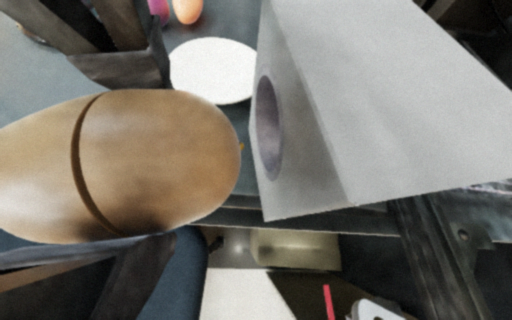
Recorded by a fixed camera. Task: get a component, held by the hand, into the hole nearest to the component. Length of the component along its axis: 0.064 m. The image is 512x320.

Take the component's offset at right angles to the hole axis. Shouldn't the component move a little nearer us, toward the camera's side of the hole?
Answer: No

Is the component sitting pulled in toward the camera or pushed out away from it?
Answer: Pulled in toward the camera, 23.7 mm.

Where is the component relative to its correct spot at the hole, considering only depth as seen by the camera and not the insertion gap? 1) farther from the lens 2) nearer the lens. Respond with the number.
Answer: 2

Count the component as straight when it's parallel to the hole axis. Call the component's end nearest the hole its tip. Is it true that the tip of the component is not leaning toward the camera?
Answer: No

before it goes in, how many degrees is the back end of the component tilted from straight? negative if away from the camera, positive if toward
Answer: -3°

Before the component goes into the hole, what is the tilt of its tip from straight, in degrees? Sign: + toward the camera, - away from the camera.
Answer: +3°

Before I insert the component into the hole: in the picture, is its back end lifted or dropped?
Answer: Dropped

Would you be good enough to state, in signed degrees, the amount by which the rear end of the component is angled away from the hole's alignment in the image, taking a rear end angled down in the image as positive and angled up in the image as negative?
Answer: +5°

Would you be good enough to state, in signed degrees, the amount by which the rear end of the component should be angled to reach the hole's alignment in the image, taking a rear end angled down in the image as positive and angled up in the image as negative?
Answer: -5°

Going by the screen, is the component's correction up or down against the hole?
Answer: The correction is up on the screen.
